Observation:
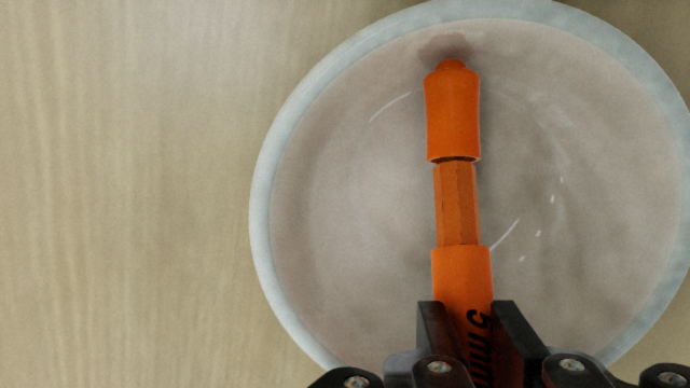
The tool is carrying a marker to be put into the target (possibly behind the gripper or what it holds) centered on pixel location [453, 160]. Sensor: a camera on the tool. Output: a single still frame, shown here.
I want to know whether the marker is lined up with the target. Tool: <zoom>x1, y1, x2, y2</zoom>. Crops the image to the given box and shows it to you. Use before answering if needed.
<zoom>360, 120, 530, 290</zoom>
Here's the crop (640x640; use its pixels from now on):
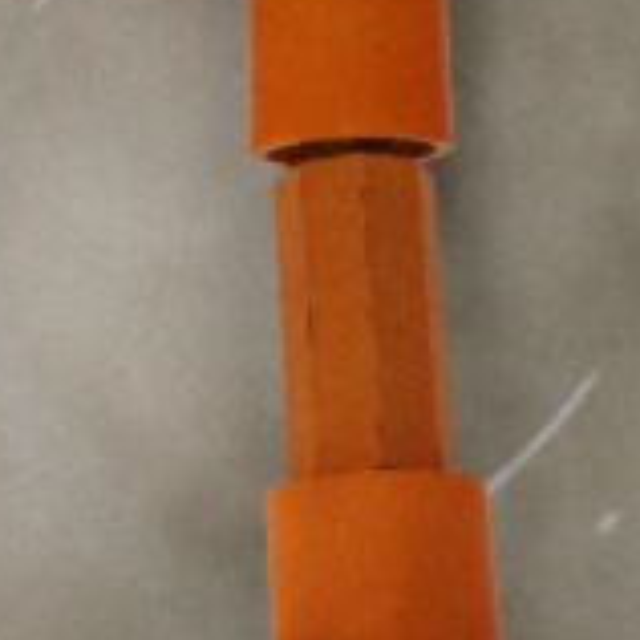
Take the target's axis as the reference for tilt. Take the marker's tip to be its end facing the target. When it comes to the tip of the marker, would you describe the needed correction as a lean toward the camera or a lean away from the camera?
Toward
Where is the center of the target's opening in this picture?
(350, 152)
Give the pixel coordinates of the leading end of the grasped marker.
(353, 179)
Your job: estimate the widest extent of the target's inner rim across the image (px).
174 px
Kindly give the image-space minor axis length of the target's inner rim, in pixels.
29 px
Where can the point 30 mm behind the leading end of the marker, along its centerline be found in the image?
(377, 527)
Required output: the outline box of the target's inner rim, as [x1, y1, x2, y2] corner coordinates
[264, 137, 438, 166]
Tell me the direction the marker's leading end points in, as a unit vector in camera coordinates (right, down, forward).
[-0.01, -0.96, 0.29]
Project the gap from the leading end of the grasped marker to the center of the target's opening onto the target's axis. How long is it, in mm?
2.8 mm
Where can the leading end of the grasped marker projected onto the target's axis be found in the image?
(351, 184)
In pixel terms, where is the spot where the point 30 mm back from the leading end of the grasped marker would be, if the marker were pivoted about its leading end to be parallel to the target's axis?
(363, 533)
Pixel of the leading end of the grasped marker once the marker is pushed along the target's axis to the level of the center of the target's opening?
(352, 147)
